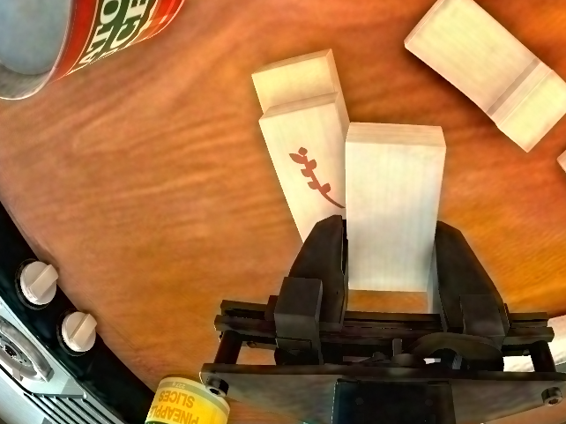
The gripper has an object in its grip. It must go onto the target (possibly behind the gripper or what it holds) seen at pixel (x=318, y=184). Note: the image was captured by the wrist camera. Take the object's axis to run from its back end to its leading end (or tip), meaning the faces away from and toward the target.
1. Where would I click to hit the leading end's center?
(391, 202)
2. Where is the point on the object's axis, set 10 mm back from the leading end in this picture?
(391, 219)
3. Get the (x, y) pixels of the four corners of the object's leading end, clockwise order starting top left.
(349, 121), (441, 126), (424, 265), (351, 263)
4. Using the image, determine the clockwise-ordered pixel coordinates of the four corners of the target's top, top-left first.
(256, 119), (336, 101), (374, 241), (305, 251)
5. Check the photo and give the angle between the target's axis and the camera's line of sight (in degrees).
31 degrees
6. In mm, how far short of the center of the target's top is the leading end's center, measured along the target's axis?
12 mm
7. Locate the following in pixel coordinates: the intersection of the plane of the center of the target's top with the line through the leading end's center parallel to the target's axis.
(391, 185)
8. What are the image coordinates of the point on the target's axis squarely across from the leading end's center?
(313, 201)
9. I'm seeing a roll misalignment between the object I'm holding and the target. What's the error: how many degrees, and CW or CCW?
14° CW
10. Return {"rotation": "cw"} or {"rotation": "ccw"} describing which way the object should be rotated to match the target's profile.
{"rotation": "ccw"}
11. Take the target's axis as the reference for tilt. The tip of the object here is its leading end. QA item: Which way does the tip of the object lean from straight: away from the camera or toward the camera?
The tip leans 2° toward the camera.
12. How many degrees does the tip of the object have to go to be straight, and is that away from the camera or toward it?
2°, away from the camera
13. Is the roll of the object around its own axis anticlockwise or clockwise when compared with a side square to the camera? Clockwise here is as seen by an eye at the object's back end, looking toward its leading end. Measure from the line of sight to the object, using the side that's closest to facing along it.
Clockwise
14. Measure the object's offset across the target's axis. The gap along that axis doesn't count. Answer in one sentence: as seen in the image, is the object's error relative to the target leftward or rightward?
Its error is rightward.
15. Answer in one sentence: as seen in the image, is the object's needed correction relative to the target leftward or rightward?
Its needed correction is leftward.
